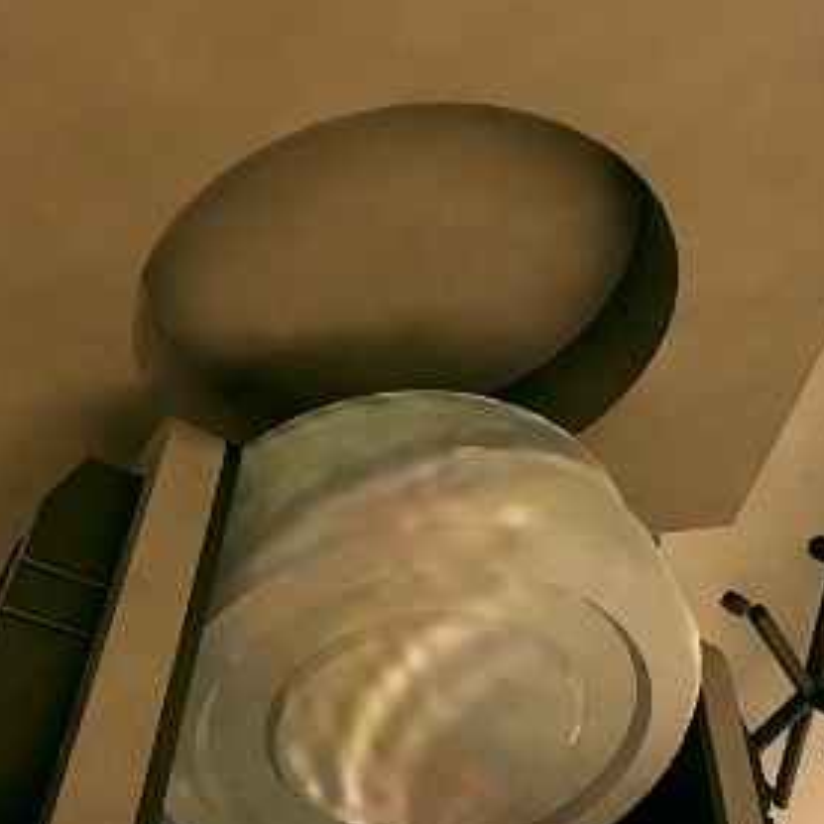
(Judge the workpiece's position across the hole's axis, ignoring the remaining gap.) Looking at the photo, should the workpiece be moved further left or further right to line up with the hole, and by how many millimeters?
Further right, 5.6 mm
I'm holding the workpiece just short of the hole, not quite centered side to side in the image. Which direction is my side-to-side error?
Leftward.
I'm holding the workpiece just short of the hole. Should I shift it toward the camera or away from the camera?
I should shift it toward the camera.
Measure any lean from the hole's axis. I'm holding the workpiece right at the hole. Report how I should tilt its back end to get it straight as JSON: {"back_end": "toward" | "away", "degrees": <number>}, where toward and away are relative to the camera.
{"back_end": "away", "degrees": 17.1}
